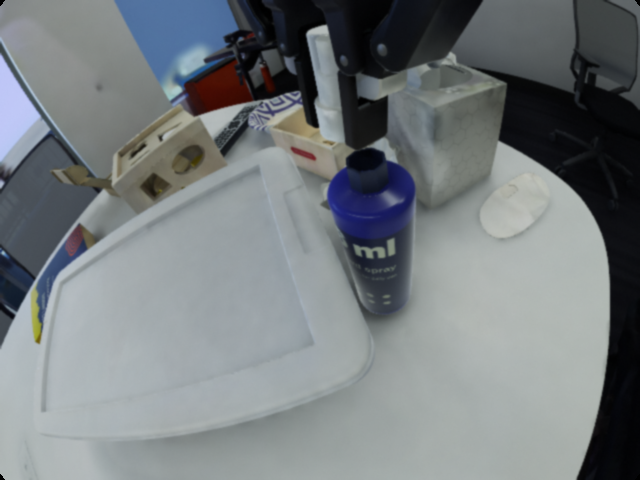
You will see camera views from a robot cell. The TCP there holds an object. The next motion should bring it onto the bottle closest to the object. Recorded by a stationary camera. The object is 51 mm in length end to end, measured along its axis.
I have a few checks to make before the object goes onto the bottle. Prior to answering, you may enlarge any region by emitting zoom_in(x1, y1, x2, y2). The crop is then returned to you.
zoom_in(290, 90, 420, 220)
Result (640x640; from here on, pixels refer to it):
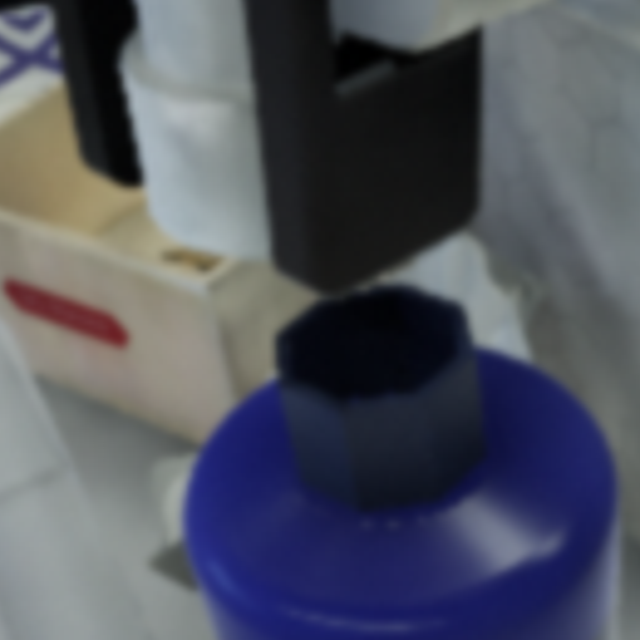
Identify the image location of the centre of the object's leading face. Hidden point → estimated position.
(283, 182)
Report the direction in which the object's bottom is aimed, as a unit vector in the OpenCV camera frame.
[0.17, 0.55, 0.81]
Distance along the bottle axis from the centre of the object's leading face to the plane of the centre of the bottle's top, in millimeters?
16 mm
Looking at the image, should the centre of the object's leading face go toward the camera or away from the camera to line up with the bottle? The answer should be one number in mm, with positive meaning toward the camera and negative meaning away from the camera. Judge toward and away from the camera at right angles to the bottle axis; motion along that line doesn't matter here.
+8
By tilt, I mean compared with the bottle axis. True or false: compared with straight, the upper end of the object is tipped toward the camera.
True
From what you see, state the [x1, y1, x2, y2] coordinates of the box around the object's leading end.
[148, 115, 420, 261]
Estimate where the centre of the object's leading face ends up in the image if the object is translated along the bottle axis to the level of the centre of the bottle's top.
(311, 308)
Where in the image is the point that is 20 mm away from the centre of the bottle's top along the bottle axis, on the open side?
(342, 181)
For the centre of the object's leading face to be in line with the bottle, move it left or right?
Right
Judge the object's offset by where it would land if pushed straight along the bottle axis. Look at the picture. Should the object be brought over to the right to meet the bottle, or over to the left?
right
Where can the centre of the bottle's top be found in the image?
(372, 343)
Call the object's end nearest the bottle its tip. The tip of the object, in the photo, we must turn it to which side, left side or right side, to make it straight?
right
